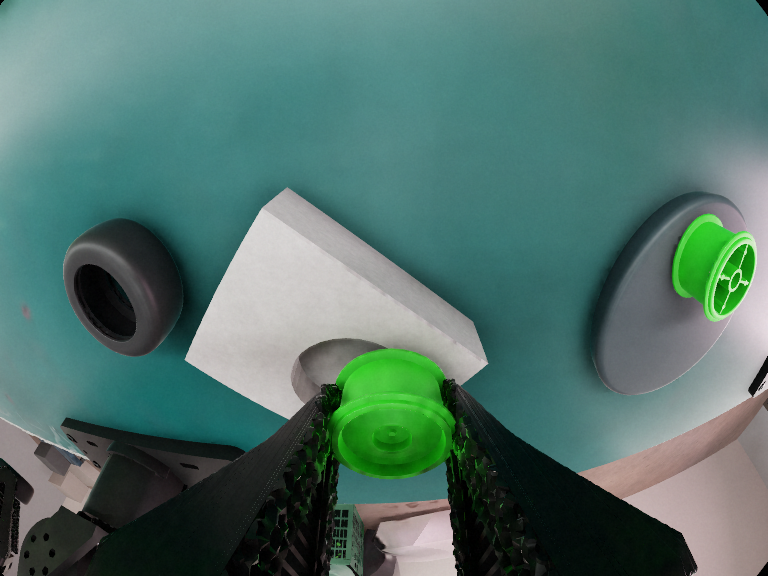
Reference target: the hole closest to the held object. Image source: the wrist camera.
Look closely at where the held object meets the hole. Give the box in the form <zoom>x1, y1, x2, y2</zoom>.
<zoom>200, 230, 530, 560</zoom>
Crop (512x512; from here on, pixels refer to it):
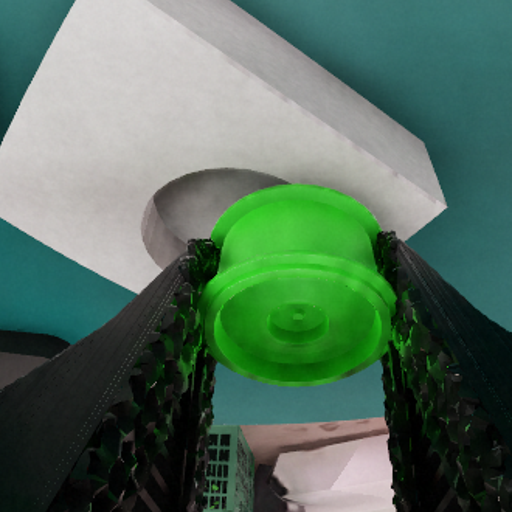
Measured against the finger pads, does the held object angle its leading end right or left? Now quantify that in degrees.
0°
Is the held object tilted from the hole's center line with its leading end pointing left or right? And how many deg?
1° right
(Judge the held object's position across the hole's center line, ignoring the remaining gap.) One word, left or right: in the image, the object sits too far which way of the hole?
right
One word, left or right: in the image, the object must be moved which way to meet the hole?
left
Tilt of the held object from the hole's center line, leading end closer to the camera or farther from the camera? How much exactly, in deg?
7° farther
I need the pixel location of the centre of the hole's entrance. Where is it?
[234, 242]
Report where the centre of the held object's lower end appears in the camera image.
[296, 251]
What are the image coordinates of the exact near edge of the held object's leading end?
[303, 179]
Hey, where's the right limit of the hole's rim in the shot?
[330, 245]
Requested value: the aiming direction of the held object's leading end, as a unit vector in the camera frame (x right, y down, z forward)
[0.01, -0.38, 0.92]
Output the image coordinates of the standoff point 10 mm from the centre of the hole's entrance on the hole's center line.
[230, 280]
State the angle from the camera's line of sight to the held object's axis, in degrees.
41
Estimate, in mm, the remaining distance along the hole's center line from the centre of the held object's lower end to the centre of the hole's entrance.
2 mm
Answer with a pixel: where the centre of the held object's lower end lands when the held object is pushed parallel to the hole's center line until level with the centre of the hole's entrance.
[296, 242]
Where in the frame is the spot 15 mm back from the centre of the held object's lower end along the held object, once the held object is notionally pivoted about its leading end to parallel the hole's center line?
[298, 313]
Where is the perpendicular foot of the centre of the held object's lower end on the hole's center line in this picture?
[233, 251]
